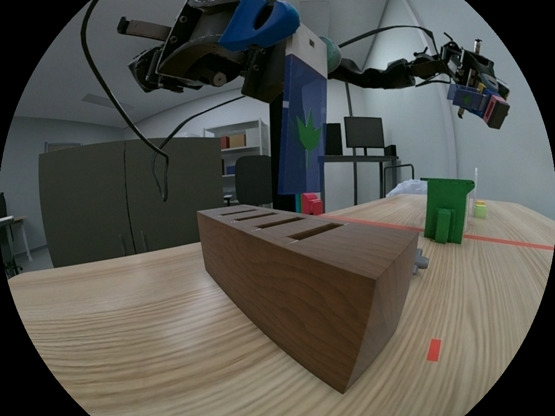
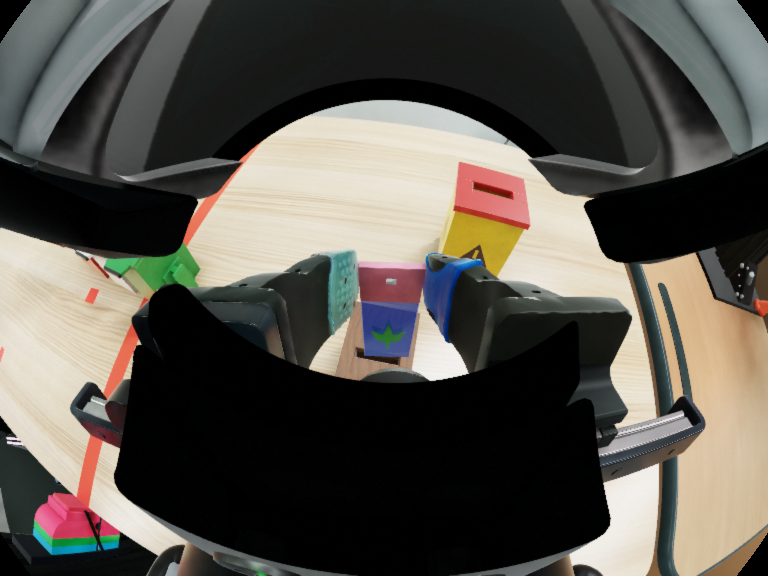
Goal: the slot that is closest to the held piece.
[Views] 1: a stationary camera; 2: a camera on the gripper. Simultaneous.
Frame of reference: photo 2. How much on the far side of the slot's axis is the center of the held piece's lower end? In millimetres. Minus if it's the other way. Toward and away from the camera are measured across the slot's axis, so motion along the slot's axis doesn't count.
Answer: -3
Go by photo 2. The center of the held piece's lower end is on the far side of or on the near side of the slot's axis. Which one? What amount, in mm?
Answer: near side, 3 mm
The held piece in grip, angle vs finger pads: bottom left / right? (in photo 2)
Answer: left
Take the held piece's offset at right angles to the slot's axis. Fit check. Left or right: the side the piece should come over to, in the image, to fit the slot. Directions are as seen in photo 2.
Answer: Left
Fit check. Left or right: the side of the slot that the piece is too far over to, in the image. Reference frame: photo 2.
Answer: Right
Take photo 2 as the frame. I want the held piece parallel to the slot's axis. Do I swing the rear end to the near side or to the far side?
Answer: near side
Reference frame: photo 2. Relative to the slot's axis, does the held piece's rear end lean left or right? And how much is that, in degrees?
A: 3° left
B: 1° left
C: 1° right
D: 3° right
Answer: A
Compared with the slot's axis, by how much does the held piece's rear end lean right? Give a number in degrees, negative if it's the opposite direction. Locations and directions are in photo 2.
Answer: -3
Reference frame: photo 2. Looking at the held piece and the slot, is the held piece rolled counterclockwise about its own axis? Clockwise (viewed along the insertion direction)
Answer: yes
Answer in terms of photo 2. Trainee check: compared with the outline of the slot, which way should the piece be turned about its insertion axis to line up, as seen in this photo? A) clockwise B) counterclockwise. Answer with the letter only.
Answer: A
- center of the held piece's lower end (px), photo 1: (302,193)
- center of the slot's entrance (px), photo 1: (318,230)
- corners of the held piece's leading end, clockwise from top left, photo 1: (277,194), (316,191), (322,192), (283,195)
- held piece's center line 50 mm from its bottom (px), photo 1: (308,75)
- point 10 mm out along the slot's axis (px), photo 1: (318,206)
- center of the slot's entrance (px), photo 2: (377,356)
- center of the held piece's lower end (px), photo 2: (386,354)
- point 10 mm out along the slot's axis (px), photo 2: (377,351)
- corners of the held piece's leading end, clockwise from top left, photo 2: (364,351), (408,352), (409,357), (364,355)
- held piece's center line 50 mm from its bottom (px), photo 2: (389,304)
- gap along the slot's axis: 16 mm
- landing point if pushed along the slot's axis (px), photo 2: (385,362)
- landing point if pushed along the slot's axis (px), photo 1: (303,231)
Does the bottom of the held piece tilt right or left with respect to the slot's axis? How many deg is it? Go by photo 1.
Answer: left, 6°
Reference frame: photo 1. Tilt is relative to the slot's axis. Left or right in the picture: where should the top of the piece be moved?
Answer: Left
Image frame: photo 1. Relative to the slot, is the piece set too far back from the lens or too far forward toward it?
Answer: Too far forward toward the lens, 2 mm.
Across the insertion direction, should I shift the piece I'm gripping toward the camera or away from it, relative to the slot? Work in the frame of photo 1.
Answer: I should shift it away from the camera.
